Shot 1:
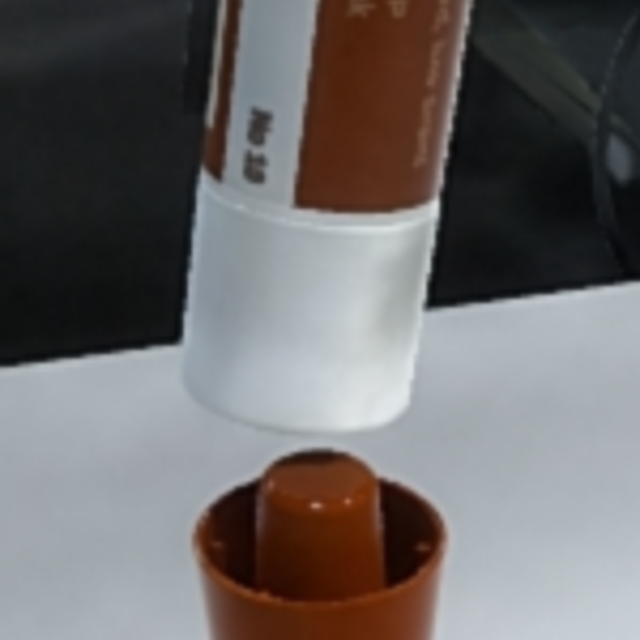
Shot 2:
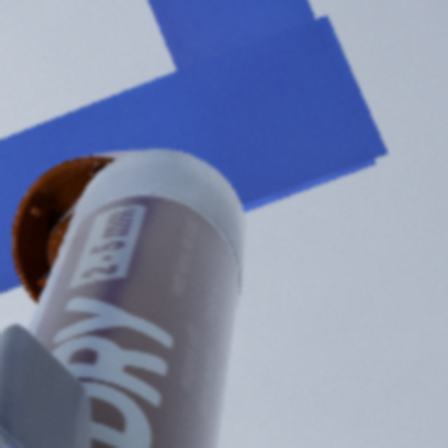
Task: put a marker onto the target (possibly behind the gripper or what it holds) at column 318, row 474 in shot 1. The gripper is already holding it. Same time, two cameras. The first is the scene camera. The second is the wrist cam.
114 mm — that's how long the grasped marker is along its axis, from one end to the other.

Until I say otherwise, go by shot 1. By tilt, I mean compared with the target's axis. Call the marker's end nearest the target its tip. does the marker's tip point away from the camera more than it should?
no
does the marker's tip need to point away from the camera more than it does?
yes
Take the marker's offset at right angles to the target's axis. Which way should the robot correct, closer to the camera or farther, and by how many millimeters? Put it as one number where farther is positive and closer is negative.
-9 mm
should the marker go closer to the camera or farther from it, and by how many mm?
closer to the camera, 9 mm
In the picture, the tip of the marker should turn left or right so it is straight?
right
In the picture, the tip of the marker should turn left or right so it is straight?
right
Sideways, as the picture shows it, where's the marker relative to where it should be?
Too far left
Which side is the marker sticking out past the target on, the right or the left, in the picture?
left
